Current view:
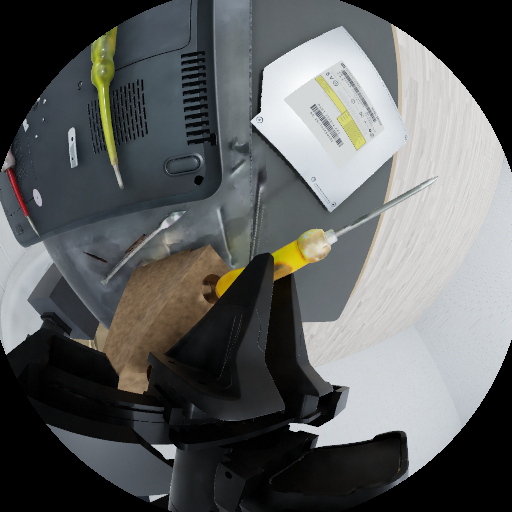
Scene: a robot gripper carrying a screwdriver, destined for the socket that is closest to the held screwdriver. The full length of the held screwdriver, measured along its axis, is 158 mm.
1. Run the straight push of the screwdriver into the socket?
Not yet. Swing the screwdriver's back end 16 degrees toward the bottom of the picture and 6 degrees nearer to the camera, pivoting on its leading end. Move the screwdriver 3 mm toward the top of the picture and 1 mm nearer to the camera. Then guide it straight in.
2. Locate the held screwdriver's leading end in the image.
(221, 292)
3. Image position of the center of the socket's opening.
(214, 289)
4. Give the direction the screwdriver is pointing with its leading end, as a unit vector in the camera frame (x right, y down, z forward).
[-0.77, 0.44, 0.47]
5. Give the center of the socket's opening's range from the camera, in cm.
14.0 cm
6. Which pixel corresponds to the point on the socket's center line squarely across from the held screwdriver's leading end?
(220, 288)
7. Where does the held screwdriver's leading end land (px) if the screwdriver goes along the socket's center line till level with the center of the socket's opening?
(215, 293)
